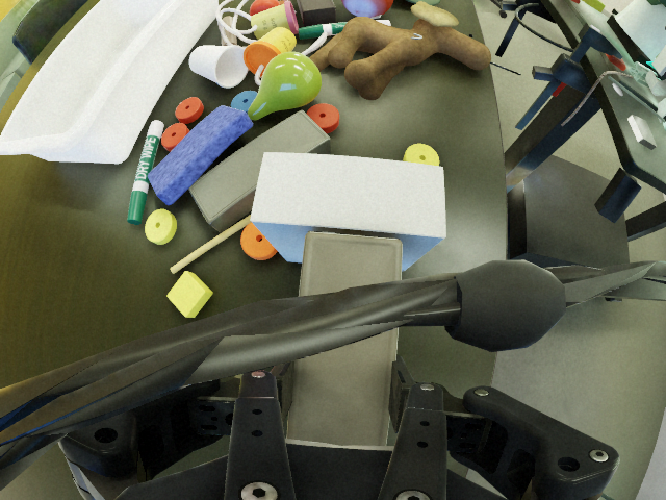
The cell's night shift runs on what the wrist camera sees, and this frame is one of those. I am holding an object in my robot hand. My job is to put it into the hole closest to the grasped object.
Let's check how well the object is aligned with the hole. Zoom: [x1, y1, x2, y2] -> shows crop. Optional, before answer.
[170, 110, 560, 500]
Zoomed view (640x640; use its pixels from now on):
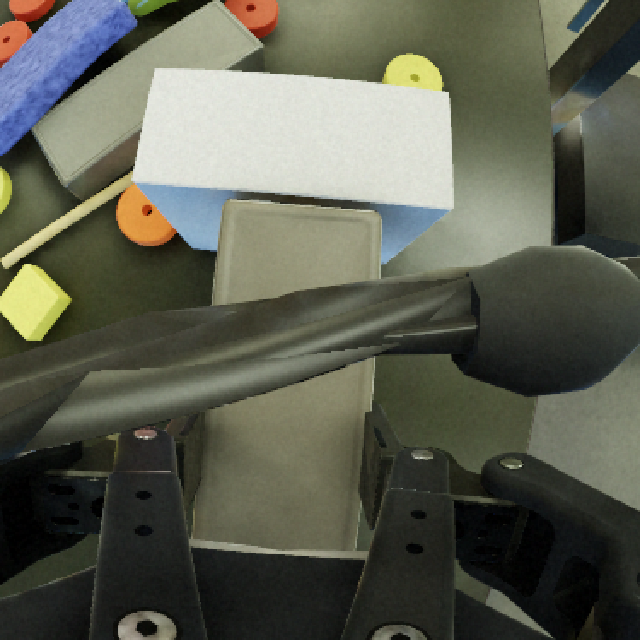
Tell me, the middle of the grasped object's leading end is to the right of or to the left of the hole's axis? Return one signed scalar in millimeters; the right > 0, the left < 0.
0.1
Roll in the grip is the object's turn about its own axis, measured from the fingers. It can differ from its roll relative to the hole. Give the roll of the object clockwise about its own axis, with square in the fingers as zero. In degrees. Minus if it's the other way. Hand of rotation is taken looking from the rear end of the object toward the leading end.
2
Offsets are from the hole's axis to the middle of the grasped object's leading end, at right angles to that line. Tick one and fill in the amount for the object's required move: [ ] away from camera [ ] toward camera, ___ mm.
Away from camera, 15.0 mm
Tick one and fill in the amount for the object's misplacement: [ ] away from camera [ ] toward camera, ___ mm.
Toward camera, 15.0 mm
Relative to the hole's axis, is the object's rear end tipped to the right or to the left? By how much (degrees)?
1° right
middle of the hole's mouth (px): (300, 216)
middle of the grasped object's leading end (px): (300, 217)
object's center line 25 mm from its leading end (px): (294, 297)
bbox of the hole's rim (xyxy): [225, 197, 378, 232]
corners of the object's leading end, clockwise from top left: (223, 197), (382, 211), (363, 233), (231, 222)
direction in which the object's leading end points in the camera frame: [0.09, -0.97, 0.24]
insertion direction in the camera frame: [0.10, -0.97, 0.23]
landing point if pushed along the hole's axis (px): (301, 203)
